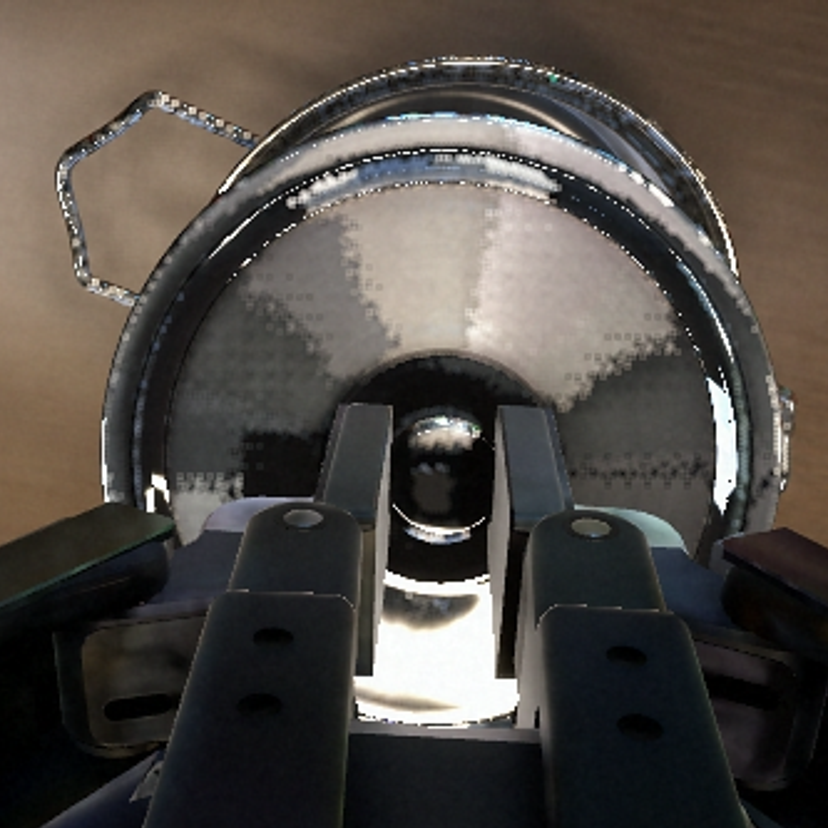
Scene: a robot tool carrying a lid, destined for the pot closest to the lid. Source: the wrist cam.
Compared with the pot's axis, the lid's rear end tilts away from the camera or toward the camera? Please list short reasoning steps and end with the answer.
Leading end at [440, 466]
10 mm back along its center line: [442, 479]
If it were straight, that would be at [446, 500]
The difference has a component of 20.0 px toward the camera
At about 6.21 px/mm, that's 20.0 / 6.21 = 3.2 mm
Its rear end leans asin(3.2 / 10) = 19° that way, so its leading end points away from the camera
Final answer: toward

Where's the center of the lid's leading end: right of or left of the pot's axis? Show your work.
Leading end at [440, 466], pot at [459, 356]
Gap along the axis ≈ 38.3 mm
Pushed straight on, it lands at [420, 361]
Its miss has a component of 39.8 px left
Scale that way ≈ 5.71 px/mm
Offset = 39.8 / 5.71 = 7.0 mm
Final answer: left

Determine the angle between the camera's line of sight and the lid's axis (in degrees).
10°

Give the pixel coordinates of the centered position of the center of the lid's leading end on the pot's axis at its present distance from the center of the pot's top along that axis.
[487, 460]
